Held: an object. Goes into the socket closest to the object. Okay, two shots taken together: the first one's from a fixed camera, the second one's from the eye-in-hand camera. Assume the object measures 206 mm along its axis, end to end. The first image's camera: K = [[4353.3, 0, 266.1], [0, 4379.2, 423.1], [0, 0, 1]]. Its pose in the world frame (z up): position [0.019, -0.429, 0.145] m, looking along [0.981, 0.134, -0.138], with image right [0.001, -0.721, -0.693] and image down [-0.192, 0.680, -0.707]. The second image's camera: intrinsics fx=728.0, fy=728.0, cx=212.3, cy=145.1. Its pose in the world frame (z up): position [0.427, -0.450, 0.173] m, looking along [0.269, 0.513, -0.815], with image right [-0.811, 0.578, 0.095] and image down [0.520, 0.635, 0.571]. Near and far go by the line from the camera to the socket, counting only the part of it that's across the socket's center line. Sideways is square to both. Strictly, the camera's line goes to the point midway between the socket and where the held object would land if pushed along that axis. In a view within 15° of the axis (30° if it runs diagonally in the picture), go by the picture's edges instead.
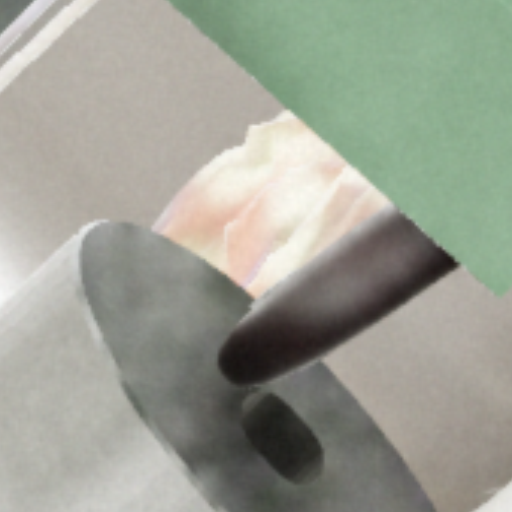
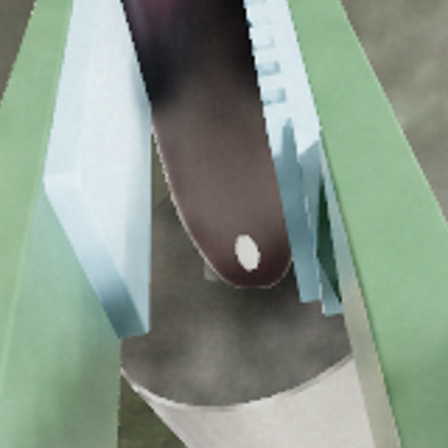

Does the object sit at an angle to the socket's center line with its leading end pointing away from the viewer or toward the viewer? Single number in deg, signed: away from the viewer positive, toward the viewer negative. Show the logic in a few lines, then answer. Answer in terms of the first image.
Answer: If it were straight, the object would be seen about 72° from end-on
It's seen about 60° from end-on
Its tail end leans 72 - 60 = 12° toward the viewer, so its leading end points away from the viewer
Answer: +12

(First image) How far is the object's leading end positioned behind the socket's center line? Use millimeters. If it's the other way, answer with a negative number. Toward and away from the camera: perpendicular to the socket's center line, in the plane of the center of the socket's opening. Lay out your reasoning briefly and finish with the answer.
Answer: The first image: leading end at (232, 366), socket at (282, 437)
The second image: leading end at (258, 281), socket at (251, 251)
Let g be the gap along the axis, d the offset away from the first image's camera, and s the offset downward in the first image
s ≈ -9.0 mm
In the first image it looks 1.0 mm out along the axis: 0.95 g + 0.3 d = 1.0
In the second image it looks -1.7 mm across the axis (right is positive): -0.93 d + 0.38 s = -1.7
Solving: g = 1.6 mm, d = -1.8 mm
Answer: -1.8

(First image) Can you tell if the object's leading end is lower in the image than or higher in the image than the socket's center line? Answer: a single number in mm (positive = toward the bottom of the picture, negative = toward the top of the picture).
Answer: -9.0

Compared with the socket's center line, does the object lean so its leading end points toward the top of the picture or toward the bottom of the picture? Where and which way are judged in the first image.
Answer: up
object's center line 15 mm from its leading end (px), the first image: (336, 294)
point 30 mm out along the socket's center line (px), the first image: (490, 250)
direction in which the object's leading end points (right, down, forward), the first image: [-0.72, 0.48, 0.50]
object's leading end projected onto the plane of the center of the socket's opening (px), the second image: (262, 287)
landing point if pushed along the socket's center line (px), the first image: (221, 376)

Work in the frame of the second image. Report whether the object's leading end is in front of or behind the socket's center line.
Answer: in front

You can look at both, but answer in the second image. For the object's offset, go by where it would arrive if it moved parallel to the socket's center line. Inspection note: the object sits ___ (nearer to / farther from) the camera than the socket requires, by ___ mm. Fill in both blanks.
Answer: Nearer to, 9.0 mm

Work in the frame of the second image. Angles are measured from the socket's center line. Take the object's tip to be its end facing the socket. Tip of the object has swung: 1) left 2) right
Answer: 1

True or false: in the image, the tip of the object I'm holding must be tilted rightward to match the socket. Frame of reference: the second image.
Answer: True
